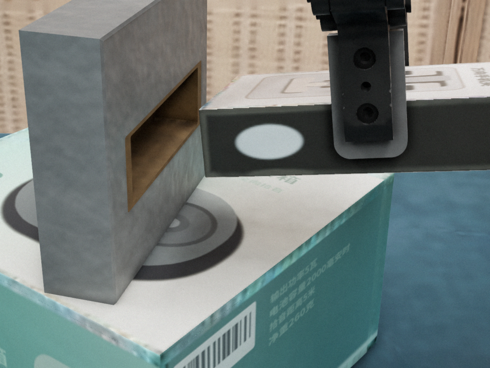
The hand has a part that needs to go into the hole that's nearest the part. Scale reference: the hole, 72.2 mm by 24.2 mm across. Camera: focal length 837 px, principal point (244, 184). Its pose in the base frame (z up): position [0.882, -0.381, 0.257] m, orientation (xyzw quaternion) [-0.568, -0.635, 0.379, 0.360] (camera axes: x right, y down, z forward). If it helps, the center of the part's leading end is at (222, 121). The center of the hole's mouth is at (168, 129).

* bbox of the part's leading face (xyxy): [197, 74, 242, 178]
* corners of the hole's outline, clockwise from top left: (197, 66), (197, 123), (133, 202), (130, 136)
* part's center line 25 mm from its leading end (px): (291, 118)
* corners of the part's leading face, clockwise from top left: (197, 109), (237, 74), (242, 130), (204, 178)
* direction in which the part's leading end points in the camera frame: [-0.98, 0.03, 0.19]
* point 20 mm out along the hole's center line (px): (220, 136)
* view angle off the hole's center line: 72°
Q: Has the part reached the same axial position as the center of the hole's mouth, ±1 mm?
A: no
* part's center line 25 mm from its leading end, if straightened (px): (290, 129)
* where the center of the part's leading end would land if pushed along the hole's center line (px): (170, 114)
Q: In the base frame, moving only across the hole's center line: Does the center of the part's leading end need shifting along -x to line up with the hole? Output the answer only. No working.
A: no
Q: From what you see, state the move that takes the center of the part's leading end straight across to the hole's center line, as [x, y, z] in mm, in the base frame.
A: [2.6, -0.4, -4.7]
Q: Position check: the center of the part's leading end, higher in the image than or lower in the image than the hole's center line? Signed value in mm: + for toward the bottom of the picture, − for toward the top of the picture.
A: -5
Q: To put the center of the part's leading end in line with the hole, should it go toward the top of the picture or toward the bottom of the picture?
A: down
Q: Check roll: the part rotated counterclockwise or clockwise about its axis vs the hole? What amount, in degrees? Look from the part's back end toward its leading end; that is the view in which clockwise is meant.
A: 10° clockwise
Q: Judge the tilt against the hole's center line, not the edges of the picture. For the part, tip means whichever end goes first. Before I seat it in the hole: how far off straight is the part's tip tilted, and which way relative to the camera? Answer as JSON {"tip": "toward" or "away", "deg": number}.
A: {"tip": "toward", "deg": 2}
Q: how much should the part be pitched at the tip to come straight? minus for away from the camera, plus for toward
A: -2°
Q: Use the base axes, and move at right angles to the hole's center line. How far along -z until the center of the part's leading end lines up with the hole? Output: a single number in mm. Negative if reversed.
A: 5
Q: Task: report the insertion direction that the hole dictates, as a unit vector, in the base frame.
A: [-0.16, -0.99, 0.00]
